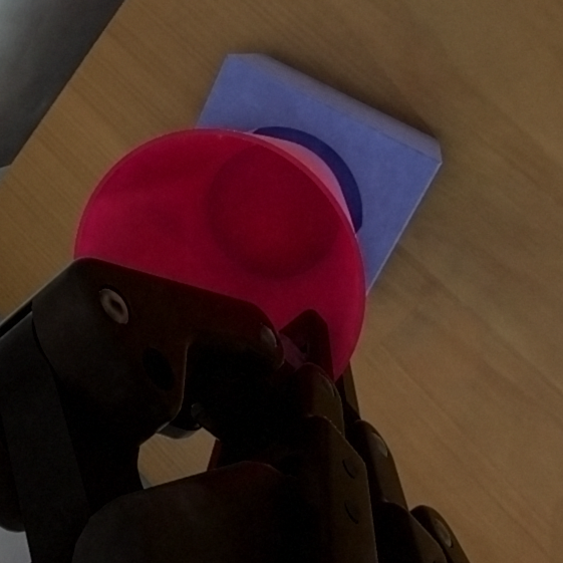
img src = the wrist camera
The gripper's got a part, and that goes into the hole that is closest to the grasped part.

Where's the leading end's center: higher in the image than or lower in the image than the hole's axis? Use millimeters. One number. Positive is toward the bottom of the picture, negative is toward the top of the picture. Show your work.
Leading end at [273, 209], hole at [278, 208]
Gap along the axis ≈ 4.0 mm
Pushed straight in, it lands at [276, 206]
Its miss has a component of 1.9 px toward the top of the picture
Scale that way ≈ 2.4 px/mm
Offset = 1.9 / 2.4 = 0.8 mm
Final answer: -0.8
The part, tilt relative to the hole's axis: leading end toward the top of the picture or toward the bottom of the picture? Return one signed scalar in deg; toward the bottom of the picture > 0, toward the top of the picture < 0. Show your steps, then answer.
Leading end at [273, 209]
50 mm back along its center line: [242, 243]
If it were straight, that would be at [232, 251]
The difference has a component of 9.1 px toward the top of the picture
At about 3.08 px/mm, that's 9.1 / 3.08 = 3.0 mm
Its back end leans asin(3.0 / 50) = 3° that way, so its leading end points toward the bottom of the picture
Final answer: +3
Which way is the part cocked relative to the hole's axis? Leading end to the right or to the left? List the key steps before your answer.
Leading end at [273, 209]
50 mm back along its center line: [242, 243]
If it were straight, that would be at [232, 251]
The difference has a component of 9.3 px to the right
At about 3.04 px/mm, that's 9.3 / 3.04 = 3.1 mm
Its back end leans asin(3.1 / 50) = 4° that way, so its leading end points to the left
Final answer: left
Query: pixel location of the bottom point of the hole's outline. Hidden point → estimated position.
[277, 288]
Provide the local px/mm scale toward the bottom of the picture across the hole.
2.4
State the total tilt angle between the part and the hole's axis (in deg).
5
